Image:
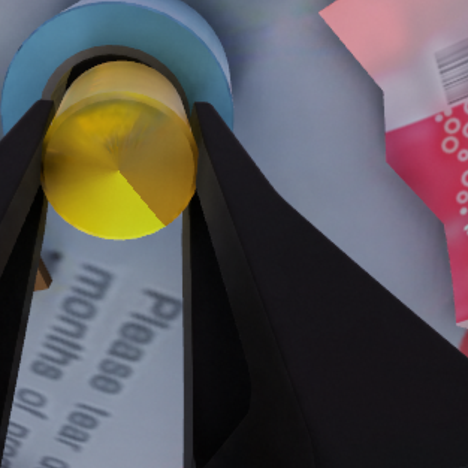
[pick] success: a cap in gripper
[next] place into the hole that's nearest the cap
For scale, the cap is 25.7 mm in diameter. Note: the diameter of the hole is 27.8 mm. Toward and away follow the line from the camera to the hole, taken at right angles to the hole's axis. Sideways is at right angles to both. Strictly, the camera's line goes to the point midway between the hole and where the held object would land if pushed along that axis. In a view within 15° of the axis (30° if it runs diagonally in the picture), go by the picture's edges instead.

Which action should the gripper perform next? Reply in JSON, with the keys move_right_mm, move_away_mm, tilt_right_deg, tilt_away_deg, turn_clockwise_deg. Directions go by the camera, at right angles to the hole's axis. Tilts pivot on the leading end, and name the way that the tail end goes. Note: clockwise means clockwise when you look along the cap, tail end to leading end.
{"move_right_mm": -1.8, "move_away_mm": 1.0, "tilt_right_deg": -5, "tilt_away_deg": 6, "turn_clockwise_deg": 0}
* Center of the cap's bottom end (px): (121,122)
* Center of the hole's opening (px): (113,119)
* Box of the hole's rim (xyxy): [48, 54, 180, 180]
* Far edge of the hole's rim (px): (86,173)
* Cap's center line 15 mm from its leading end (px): (120,144)
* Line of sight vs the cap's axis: 16°
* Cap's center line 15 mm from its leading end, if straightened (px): (109,148)
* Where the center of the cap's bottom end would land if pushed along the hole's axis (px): (123,119)
